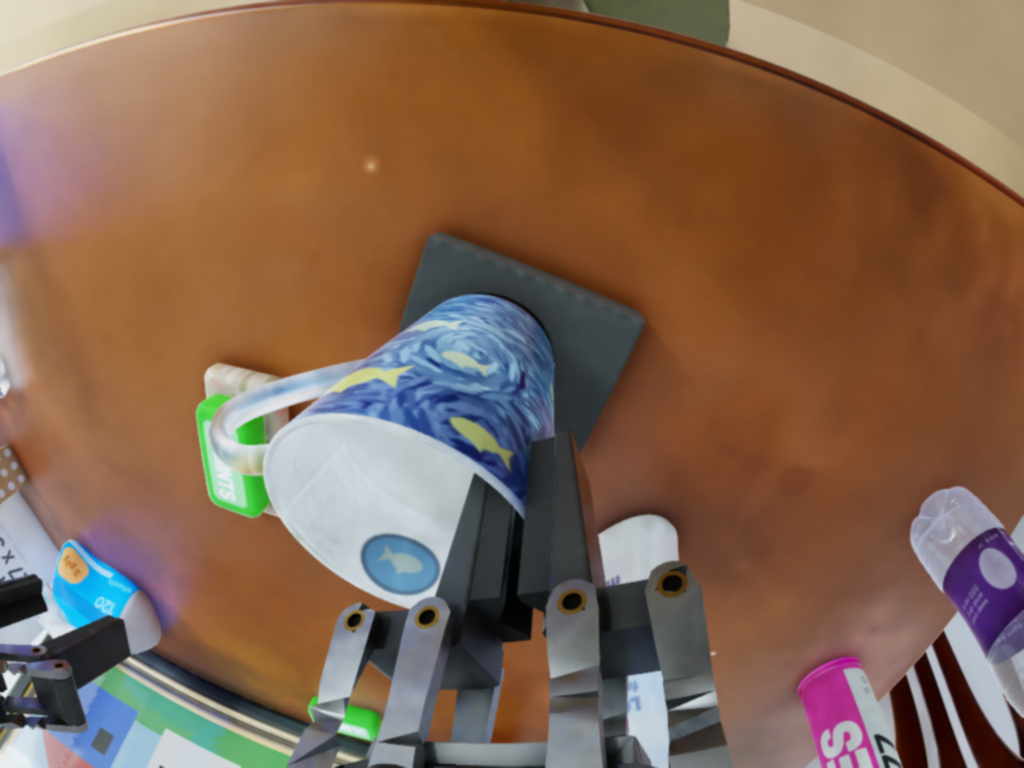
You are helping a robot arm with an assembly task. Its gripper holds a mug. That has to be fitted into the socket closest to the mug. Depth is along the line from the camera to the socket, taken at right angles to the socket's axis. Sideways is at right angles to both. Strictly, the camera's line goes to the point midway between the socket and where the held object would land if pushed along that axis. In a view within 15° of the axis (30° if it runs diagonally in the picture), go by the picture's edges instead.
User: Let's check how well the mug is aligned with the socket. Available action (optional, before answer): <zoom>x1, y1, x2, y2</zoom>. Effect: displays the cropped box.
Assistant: <zoom>310, 100, 820, 610</zoom>
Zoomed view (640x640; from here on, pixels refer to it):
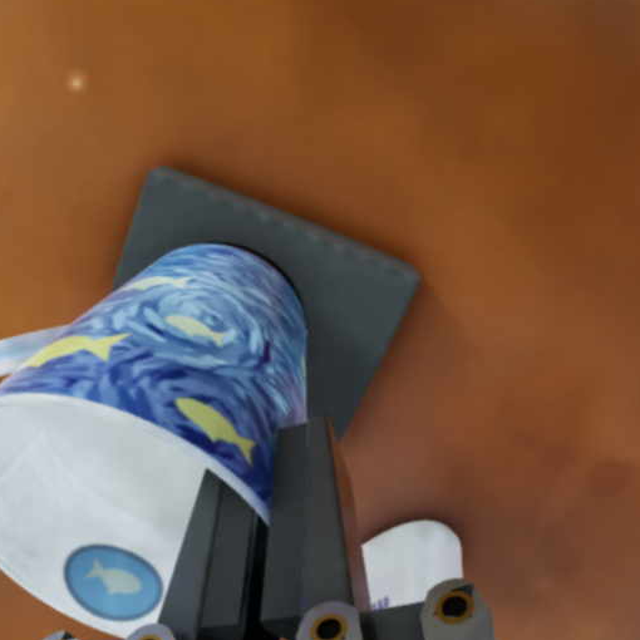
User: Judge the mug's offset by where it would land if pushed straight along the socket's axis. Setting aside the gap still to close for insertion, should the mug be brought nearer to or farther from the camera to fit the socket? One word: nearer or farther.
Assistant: farther
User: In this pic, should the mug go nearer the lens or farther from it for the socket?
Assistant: Farther
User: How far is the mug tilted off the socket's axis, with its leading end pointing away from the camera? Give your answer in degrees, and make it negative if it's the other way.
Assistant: -14
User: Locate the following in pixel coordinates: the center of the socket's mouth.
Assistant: (219, 327)
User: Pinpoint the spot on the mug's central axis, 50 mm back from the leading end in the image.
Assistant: (178, 403)
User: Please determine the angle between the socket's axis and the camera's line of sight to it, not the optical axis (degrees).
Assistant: 22 deg
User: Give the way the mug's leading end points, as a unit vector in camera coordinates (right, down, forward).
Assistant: [0.23, -0.57, 0.79]
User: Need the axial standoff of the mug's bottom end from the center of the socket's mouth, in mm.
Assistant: 18.7 mm
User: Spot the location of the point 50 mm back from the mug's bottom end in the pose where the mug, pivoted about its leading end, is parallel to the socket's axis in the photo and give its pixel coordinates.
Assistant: (193, 374)
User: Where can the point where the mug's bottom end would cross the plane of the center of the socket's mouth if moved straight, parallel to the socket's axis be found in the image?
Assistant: (228, 304)
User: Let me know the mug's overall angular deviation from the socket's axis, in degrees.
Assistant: 14 deg
